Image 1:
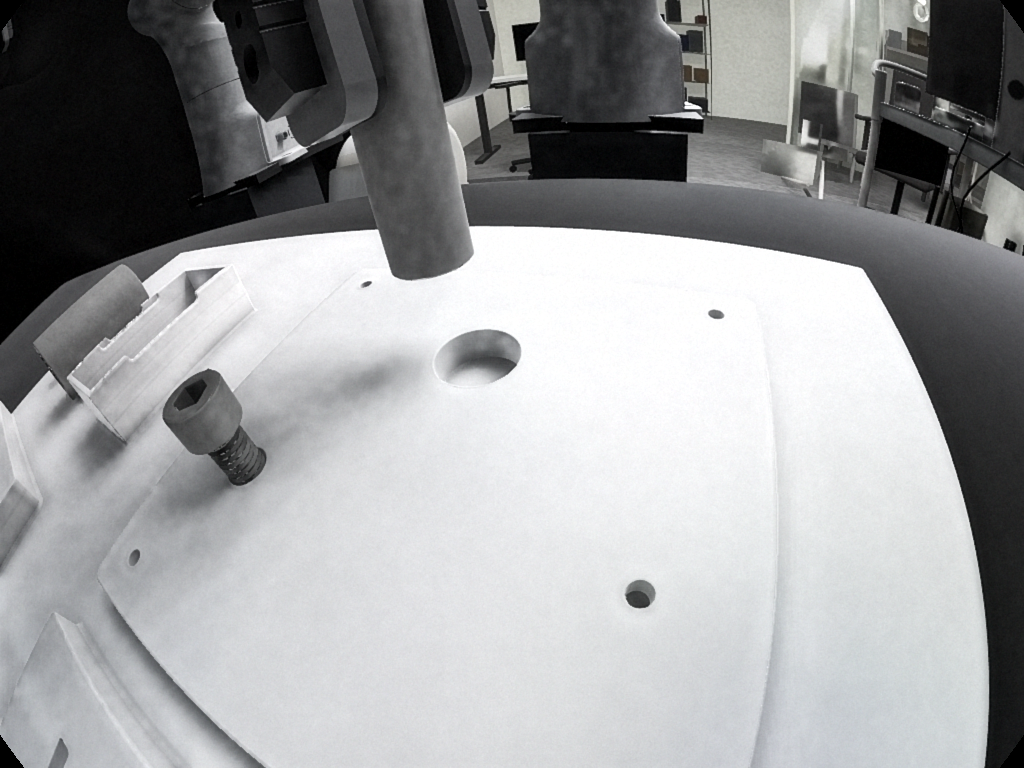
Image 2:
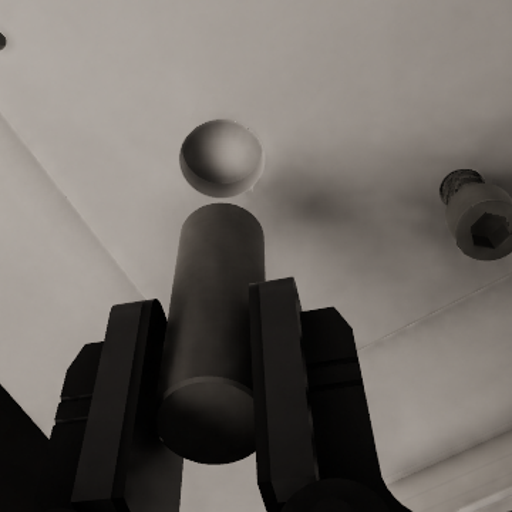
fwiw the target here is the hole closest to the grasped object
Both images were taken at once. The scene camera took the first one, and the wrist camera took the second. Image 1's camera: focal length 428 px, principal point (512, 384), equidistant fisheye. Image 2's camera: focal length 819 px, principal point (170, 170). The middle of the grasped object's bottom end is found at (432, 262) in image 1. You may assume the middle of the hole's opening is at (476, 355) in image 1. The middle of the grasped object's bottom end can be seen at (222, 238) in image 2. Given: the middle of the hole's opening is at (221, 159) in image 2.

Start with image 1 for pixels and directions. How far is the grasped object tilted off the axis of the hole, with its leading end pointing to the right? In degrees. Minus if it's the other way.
0.4
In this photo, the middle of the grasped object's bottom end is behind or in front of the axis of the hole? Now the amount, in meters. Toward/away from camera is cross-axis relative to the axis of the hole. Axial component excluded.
Behind, 0.0083 m
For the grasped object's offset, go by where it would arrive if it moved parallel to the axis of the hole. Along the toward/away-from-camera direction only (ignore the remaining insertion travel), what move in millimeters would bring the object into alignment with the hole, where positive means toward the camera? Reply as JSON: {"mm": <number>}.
{"mm": 8.3}
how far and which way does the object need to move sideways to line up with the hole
3.8 mm right
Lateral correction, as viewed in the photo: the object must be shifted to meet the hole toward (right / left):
Right
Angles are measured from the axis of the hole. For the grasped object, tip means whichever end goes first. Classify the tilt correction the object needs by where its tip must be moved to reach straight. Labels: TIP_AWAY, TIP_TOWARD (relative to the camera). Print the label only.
TIP_AWAY
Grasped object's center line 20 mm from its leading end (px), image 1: (406, 159)
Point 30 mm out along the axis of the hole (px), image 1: (443, 208)
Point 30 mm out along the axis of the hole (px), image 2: (220, 224)
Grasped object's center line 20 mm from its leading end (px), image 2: (218, 299)
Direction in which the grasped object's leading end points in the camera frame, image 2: [0.09, -0.44, 0.89]
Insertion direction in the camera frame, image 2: [0.07, -0.38, 0.92]
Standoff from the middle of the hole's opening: 0.0175 m
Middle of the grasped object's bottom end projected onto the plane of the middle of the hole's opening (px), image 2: (222, 200)
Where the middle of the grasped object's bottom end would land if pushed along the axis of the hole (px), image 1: (452, 336)
